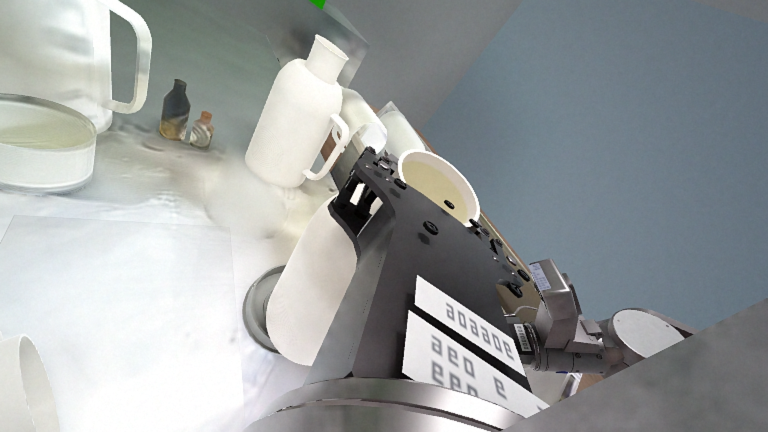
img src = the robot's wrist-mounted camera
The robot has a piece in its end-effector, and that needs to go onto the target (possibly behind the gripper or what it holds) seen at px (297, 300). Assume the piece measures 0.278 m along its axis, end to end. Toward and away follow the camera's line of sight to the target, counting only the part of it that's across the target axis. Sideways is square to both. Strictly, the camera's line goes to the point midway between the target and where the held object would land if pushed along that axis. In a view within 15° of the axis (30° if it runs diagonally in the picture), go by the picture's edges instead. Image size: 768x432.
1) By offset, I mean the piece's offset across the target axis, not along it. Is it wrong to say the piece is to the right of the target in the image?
No
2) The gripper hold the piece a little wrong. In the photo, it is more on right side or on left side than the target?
Right side
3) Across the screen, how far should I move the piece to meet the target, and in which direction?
31.5 mm to the left
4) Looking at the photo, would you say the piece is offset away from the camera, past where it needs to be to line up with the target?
No
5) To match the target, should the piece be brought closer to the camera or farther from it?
Farther
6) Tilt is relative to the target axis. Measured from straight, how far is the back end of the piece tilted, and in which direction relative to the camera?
13°, toward the camera
